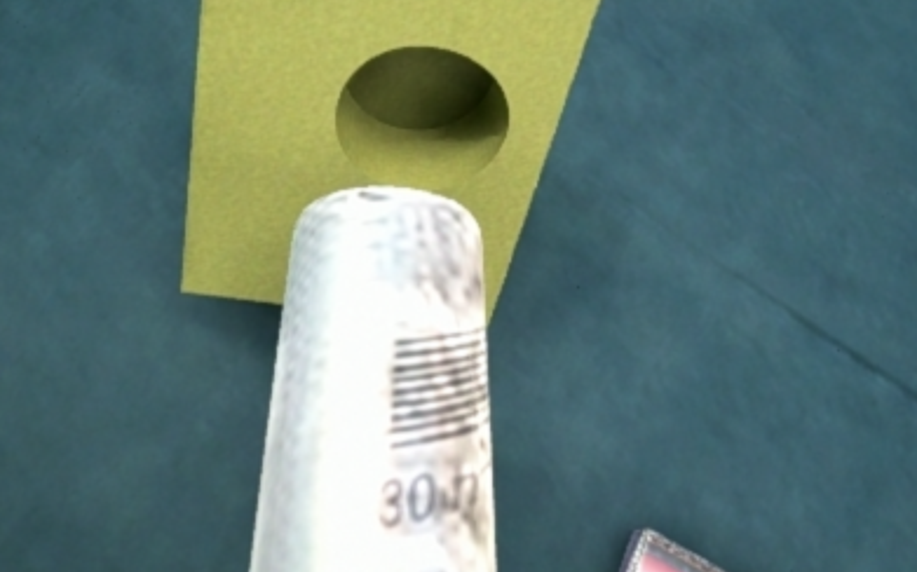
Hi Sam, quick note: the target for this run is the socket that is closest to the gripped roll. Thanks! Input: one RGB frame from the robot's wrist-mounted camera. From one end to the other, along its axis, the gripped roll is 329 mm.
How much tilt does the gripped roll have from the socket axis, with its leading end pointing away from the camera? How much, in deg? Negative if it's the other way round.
-25
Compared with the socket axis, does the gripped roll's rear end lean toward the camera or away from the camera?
away
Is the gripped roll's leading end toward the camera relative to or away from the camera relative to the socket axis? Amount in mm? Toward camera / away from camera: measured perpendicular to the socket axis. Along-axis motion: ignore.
away, 6 mm
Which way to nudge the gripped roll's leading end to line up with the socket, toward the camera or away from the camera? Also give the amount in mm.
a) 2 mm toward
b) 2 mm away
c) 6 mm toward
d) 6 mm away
c
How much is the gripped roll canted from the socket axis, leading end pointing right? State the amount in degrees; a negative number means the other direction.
3
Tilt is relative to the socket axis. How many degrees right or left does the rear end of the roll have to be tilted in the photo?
3° right.
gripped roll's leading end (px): (388, 227)
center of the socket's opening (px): (422, 122)
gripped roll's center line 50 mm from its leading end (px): (376, 509)
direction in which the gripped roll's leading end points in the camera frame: [-0.01, -0.85, 0.53]
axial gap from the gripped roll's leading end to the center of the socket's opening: 29 mm
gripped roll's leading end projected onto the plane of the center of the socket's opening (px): (389, 145)
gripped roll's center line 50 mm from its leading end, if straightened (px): (386, 449)
